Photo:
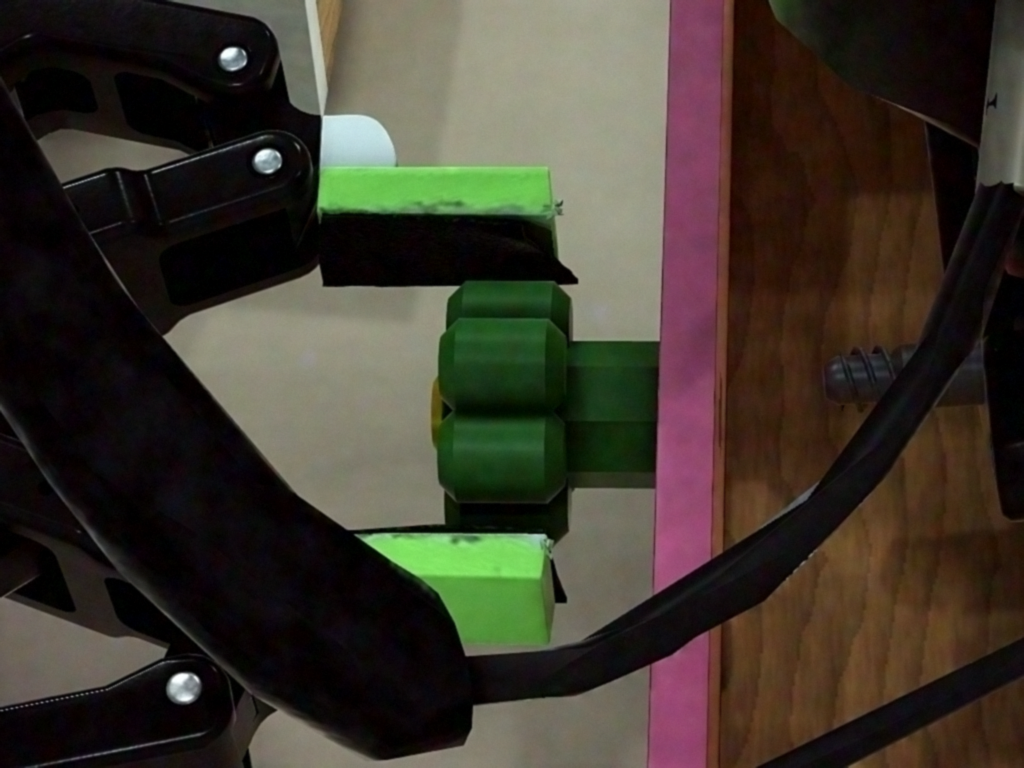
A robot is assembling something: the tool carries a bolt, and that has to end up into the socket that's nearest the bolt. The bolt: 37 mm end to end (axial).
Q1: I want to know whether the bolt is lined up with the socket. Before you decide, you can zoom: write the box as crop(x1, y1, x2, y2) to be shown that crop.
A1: crop(640, 220, 1020, 600)
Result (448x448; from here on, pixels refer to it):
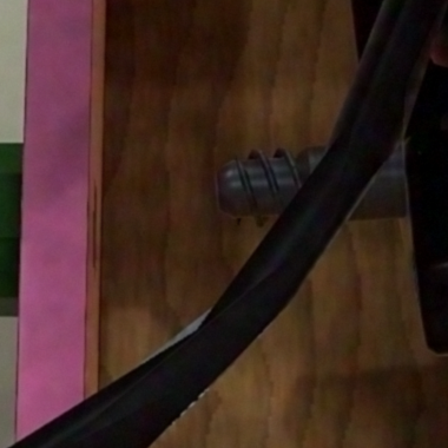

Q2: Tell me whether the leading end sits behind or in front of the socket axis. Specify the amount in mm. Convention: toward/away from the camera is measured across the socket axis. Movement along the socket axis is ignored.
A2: Can't tell exactly from this view: probably between 6 mm in front and 15 mm behind. A closer look or another angle would help.
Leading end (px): (216, 190)

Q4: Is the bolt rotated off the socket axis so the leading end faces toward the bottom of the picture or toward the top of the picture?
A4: Down

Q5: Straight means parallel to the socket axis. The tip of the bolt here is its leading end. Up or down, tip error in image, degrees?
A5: Down 4°
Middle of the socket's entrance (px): (95, 229)
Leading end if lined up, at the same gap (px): (216, 230)

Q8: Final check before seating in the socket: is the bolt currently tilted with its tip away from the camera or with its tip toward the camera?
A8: It is tilted with its tip 3° toward the camera.

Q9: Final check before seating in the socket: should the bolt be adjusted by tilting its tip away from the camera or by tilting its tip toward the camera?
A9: It should be adjusted by tilting its tip 3° away from the camera.
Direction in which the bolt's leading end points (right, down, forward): [-1.00, 0.06, 0.03]

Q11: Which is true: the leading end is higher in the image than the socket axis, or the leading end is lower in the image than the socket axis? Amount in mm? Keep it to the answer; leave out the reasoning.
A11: Higher, 5 mm

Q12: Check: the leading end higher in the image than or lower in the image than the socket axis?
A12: Higher
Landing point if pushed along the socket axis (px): (95, 190)
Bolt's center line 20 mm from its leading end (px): (377, 180)
